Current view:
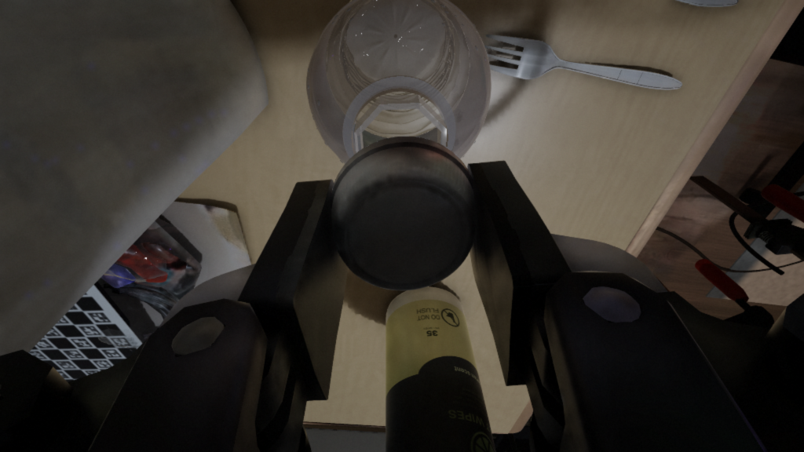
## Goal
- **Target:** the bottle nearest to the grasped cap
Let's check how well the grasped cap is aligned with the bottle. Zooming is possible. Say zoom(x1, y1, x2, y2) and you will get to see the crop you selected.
zoom(290, 50, 540, 300)
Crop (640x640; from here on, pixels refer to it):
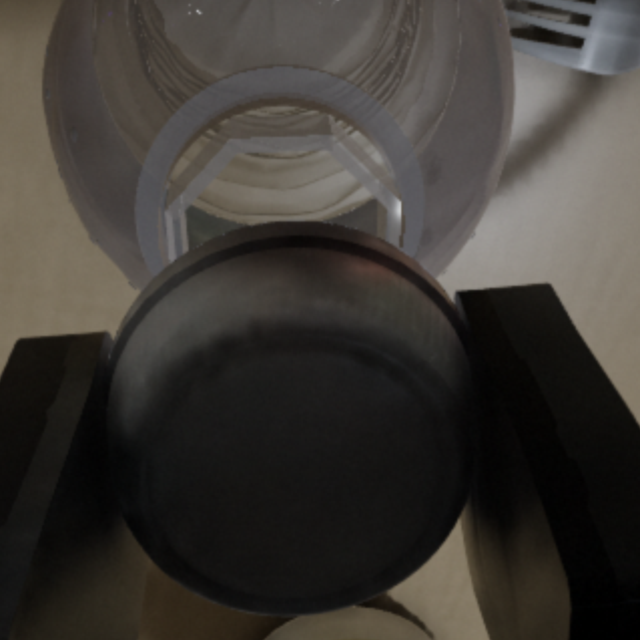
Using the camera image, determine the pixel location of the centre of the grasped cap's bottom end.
(290, 402)
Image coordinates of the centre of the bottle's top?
(284, 253)
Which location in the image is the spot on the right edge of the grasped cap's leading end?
(478, 390)
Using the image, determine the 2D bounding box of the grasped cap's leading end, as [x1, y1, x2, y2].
[105, 220, 474, 550]
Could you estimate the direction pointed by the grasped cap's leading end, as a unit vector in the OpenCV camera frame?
[-0.04, -0.54, 0.84]
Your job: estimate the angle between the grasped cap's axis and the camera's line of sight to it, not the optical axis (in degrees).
30°
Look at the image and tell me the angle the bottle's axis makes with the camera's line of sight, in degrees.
23°
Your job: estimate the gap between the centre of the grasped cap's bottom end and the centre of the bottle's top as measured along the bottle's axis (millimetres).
24.4 mm
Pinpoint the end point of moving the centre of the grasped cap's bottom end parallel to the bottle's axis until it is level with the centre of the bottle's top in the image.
(282, 275)
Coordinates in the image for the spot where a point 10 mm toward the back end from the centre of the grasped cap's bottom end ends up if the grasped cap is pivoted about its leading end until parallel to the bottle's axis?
(294, 476)
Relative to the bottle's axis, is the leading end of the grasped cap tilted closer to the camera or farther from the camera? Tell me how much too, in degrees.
Farther, 2°
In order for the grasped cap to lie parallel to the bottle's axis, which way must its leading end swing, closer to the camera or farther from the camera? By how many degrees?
Closer, 2°
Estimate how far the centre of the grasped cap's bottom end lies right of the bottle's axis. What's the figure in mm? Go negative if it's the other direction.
-0.3
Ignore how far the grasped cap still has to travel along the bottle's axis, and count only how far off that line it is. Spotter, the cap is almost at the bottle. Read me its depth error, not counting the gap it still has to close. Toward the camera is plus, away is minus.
-2.3 mm
